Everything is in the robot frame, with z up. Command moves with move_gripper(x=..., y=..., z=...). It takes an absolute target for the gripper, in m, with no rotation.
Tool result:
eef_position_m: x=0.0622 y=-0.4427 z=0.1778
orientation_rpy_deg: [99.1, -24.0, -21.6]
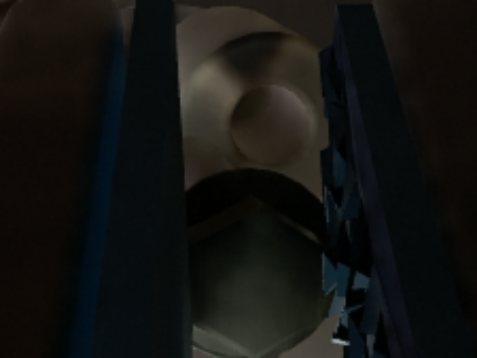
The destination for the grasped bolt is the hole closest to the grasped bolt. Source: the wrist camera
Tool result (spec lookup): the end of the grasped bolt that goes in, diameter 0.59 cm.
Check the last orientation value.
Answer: [99.1, -24.0, -21.6]
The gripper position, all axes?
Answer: x=0.0622 y=-0.4427 z=0.1778
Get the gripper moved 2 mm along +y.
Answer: move_gripper(x=0.0622, y=-0.4407, z=0.1778)
